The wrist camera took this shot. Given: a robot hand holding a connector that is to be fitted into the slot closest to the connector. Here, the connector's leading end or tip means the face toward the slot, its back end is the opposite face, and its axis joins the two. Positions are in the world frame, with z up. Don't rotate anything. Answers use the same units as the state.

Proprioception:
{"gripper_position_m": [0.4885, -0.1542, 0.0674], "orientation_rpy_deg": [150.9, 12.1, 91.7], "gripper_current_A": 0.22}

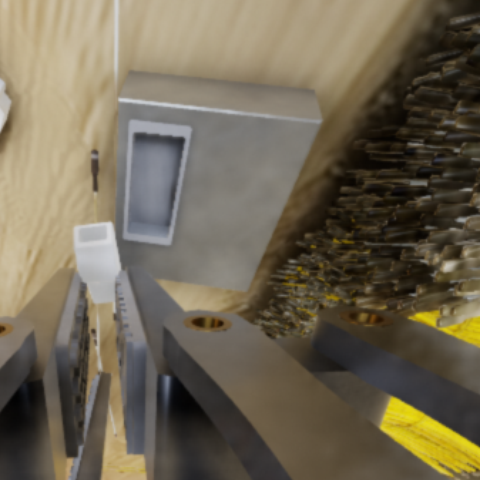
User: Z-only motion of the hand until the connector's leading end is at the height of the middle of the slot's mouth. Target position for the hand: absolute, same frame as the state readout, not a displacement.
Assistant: [0.4885, -0.1542, 0.0417]
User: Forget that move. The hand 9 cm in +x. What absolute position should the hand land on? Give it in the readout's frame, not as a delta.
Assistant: [0.5785, -0.1542, 0.0674]
